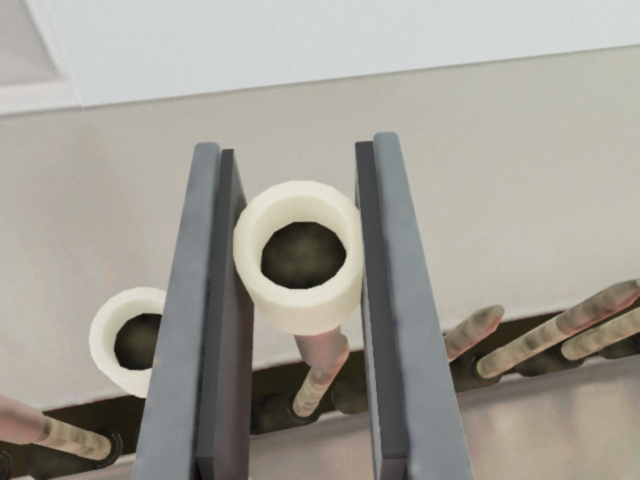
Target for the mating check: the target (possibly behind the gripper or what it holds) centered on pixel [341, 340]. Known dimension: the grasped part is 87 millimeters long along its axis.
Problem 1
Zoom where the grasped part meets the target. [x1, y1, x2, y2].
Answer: [260, 300, 360, 400]
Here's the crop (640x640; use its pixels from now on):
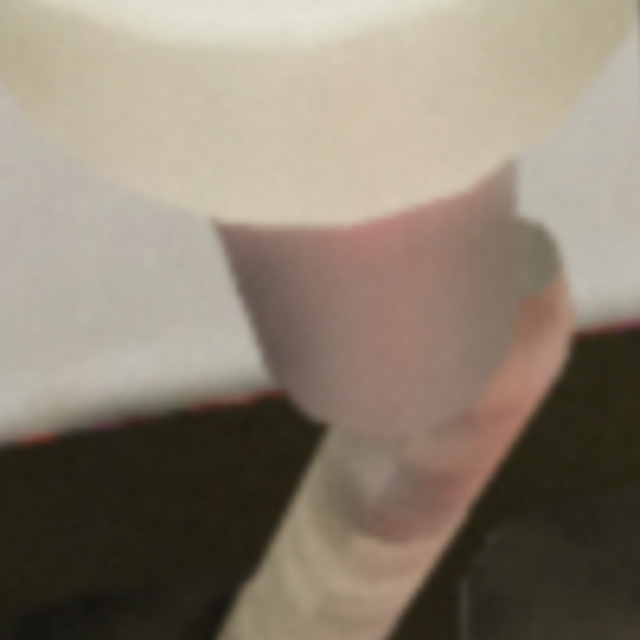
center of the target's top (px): (519, 257)
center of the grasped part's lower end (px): (384, 302)
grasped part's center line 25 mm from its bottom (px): (360, 179)
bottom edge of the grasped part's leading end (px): (384, 439)
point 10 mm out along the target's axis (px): (549, 205)
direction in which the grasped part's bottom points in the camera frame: [0.04, 0.36, 0.93]
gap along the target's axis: 4.9 mm
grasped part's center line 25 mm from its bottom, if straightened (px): (449, 160)
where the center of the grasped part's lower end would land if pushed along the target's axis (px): (373, 326)

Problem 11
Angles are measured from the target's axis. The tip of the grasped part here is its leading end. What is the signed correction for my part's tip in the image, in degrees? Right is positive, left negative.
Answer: -8°

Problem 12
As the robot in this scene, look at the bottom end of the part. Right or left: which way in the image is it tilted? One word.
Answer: right

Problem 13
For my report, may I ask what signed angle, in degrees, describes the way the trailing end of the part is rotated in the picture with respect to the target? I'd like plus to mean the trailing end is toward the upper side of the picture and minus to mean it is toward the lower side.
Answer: -2°

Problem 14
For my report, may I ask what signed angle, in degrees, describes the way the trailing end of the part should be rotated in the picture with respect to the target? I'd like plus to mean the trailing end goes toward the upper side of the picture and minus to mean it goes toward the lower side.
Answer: +2°

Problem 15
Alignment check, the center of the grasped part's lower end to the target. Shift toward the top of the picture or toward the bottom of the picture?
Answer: up

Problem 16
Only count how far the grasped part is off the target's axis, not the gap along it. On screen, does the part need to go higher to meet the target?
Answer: Yes
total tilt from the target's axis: 8°
